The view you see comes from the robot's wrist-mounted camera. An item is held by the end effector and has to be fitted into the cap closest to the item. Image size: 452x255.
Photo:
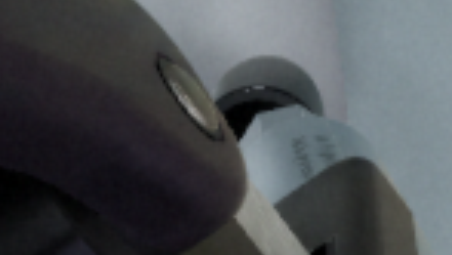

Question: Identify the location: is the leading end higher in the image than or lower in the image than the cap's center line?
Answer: higher
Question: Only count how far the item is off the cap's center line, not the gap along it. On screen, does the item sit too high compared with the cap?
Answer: Yes
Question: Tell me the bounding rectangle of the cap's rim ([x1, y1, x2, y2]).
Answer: [204, 99, 312, 204]
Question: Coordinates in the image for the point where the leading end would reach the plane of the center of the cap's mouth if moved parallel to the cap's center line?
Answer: (292, 128)
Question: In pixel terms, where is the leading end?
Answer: (289, 157)
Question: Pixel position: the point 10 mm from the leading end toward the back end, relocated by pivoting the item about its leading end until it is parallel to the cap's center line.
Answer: (287, 173)
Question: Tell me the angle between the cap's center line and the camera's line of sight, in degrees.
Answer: 14
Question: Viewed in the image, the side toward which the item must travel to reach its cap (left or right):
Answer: Left
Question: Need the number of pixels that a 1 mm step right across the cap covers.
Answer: 6.1
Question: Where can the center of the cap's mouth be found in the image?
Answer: (258, 152)
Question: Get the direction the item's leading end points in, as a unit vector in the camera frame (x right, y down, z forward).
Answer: [-0.11, -0.11, 0.99]
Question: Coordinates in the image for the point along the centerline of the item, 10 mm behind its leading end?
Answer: (292, 170)
